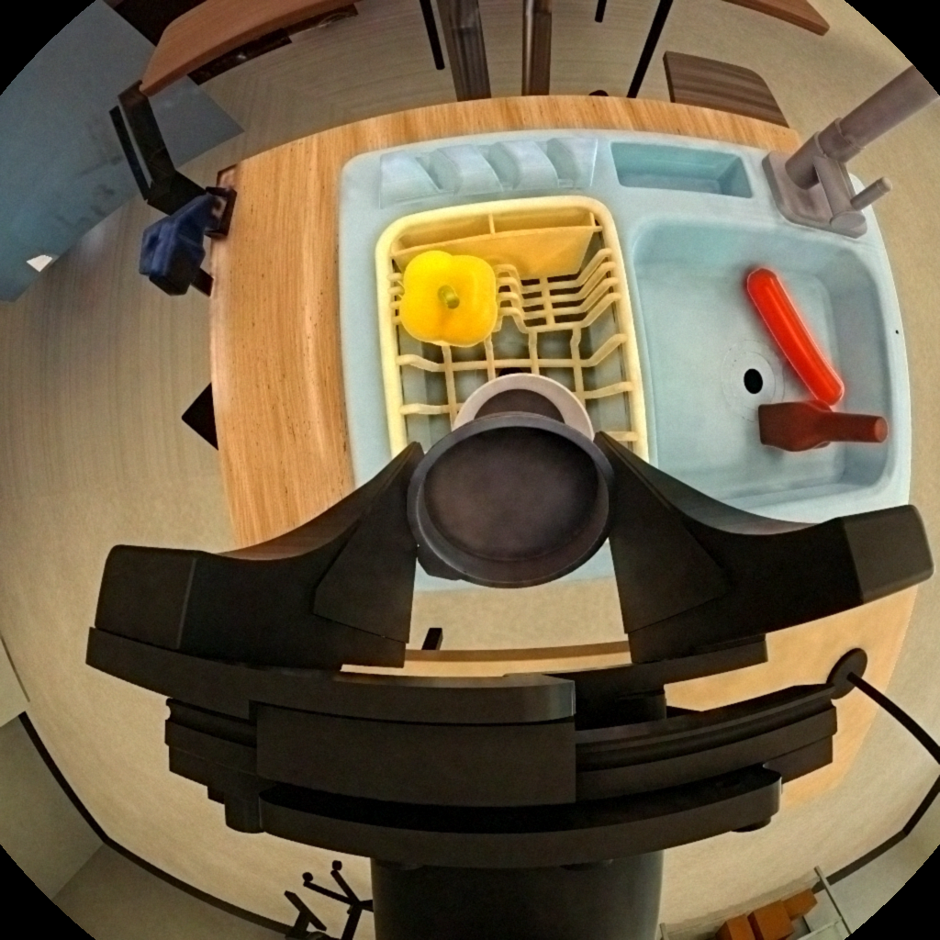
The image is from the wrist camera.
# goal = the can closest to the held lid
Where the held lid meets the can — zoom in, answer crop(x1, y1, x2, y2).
crop(310, 290, 660, 640)
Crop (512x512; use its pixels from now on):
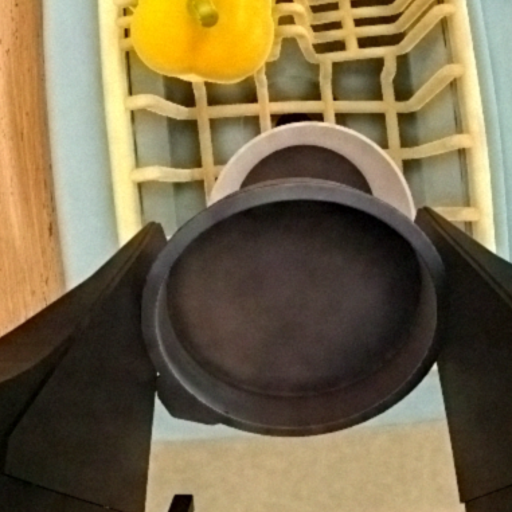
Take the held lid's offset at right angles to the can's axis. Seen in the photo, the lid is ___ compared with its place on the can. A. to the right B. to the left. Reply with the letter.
B
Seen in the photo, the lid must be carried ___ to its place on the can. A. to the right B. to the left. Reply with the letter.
A
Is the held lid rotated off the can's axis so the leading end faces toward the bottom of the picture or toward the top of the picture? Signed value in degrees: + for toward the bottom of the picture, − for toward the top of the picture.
-24
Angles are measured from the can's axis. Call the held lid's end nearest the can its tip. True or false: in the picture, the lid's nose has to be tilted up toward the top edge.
False
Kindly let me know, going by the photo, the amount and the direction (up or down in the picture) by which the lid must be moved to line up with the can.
Up, 13.4 mm
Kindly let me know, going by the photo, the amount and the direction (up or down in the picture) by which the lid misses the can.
Down, 13.4 mm
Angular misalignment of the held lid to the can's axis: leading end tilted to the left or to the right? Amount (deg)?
Left, 2°
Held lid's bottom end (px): (295, 298)
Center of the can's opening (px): (311, 227)
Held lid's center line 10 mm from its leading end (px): (297, 325)
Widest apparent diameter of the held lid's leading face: 259 px
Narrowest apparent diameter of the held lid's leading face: 215 px
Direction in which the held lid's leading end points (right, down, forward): [0.04, -0.51, 0.86]
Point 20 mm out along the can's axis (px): (314, 232)
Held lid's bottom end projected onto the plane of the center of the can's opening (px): (293, 273)
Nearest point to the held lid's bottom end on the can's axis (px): (319, 239)
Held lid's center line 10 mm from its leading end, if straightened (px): (295, 307)
